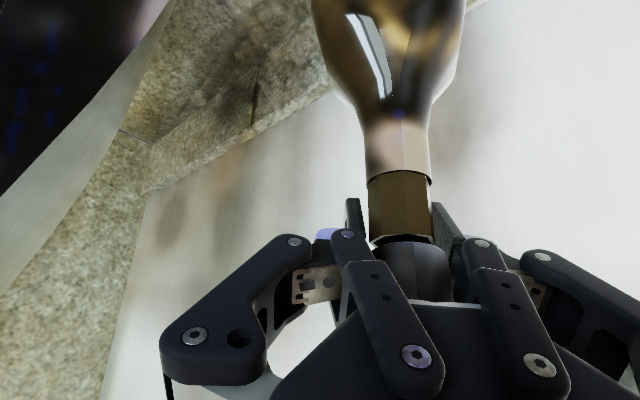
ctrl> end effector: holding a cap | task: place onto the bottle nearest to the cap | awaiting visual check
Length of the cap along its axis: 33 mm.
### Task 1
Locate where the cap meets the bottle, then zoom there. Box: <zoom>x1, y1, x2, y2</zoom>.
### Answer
<zoom>350, 210, 470, 330</zoom>
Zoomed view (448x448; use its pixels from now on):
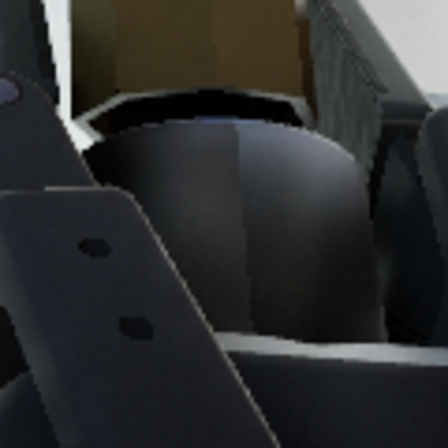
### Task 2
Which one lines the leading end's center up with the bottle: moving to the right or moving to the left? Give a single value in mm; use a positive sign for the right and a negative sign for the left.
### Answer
-1
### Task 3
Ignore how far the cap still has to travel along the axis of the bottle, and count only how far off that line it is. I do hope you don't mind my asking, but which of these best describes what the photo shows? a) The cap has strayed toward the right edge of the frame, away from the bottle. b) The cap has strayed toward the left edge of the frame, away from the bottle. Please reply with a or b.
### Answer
a
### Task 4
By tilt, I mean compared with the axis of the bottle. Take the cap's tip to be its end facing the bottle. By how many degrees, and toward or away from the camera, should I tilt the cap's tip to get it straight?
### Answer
9 degrees, toward the camera.
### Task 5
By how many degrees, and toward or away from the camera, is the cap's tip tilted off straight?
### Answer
9 degrees, away from the camera.
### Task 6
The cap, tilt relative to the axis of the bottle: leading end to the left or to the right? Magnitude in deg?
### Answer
0 degrees
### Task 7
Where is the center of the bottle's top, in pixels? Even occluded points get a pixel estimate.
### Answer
(194, 124)
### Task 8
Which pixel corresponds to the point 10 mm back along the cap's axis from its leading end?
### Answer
(213, 269)
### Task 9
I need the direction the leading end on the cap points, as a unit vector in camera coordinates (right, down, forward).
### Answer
[0.07, -0.85, 0.53]
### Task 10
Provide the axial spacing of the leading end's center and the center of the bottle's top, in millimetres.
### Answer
6
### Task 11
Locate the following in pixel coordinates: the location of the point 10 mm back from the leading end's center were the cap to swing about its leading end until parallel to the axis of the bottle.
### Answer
(214, 273)
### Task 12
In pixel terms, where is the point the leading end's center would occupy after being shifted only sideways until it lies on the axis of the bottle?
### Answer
(198, 175)
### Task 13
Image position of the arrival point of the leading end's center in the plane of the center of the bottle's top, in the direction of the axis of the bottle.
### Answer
(203, 125)
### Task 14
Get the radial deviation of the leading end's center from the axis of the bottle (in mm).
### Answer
1
